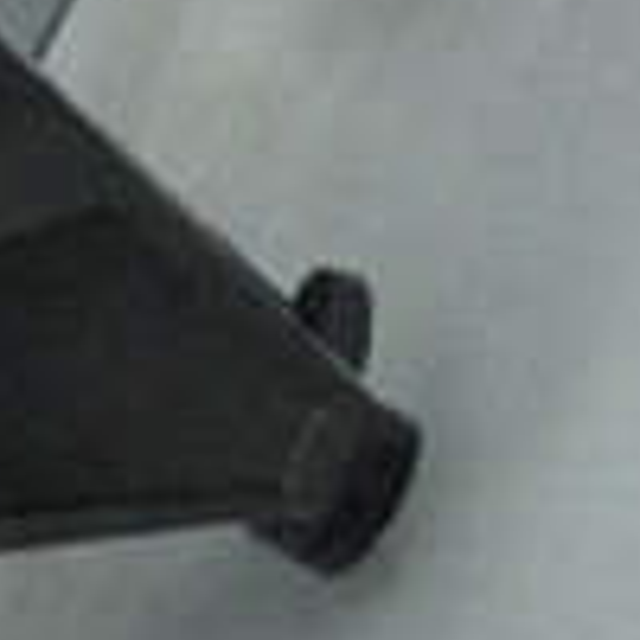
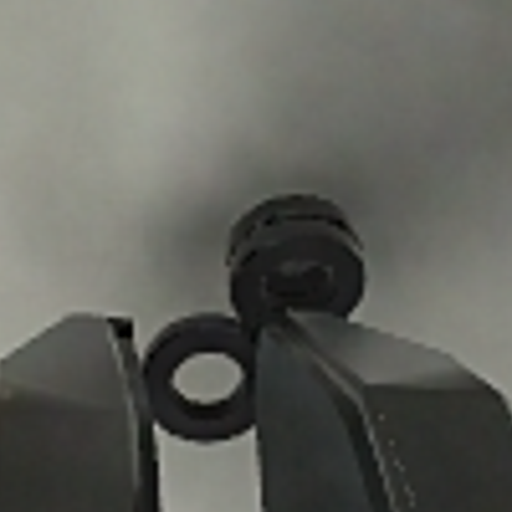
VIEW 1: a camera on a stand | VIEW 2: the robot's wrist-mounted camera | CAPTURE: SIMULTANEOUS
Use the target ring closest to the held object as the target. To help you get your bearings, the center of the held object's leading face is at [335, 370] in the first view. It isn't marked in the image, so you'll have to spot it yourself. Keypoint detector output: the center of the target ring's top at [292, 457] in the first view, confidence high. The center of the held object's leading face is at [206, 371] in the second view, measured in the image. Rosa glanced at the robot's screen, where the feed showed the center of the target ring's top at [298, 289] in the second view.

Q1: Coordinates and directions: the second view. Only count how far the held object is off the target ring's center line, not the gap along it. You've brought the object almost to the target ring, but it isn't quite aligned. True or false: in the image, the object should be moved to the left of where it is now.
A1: False
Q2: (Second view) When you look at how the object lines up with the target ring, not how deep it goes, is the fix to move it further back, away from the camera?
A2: No
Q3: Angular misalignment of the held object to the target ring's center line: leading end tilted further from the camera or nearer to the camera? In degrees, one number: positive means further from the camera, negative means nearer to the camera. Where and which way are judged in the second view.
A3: 14
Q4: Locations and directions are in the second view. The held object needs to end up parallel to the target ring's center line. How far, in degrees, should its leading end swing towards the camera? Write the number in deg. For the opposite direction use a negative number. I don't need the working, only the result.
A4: 14
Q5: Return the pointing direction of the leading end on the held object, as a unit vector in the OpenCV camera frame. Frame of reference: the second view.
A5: [0.01, -0.45, 0.89]
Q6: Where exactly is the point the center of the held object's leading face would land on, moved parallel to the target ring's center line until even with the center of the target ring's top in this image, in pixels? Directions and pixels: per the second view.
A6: [203, 349]
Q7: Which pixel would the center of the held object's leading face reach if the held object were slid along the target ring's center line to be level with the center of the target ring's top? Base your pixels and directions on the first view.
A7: [377, 393]
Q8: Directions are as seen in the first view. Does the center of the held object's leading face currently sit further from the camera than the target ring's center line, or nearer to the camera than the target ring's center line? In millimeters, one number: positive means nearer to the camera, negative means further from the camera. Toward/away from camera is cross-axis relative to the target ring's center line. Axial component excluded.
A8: 7
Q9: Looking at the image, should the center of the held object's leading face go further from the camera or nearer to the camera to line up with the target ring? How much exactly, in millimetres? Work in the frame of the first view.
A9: 7 mm further
